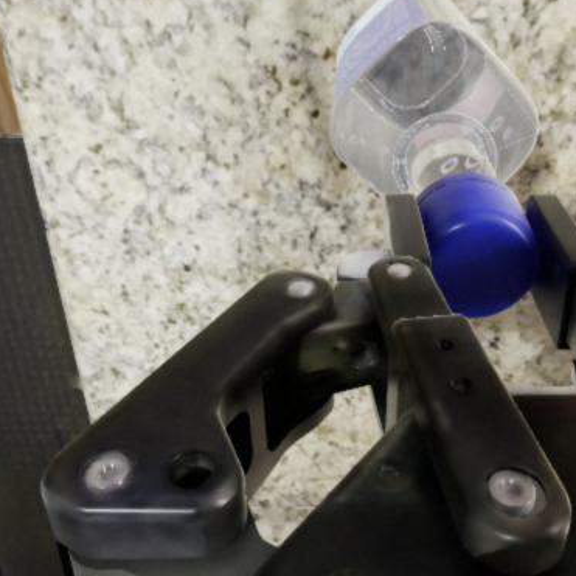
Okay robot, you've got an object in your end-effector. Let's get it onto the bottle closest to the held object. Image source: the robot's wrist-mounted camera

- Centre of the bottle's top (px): [453, 190]
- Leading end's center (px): [463, 225]
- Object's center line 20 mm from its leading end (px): [476, 267]
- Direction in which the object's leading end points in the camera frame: [-0.01, -0.49, 0.87]
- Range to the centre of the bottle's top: 19.3 cm
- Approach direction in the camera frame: [0.00, -0.45, 0.89]
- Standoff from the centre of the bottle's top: 1.89 cm
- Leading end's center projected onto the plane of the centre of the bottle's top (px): [454, 195]
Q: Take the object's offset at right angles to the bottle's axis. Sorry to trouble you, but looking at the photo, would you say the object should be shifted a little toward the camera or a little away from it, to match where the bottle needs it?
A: toward
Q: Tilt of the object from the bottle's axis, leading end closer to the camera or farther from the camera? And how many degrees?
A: Closer, 3°
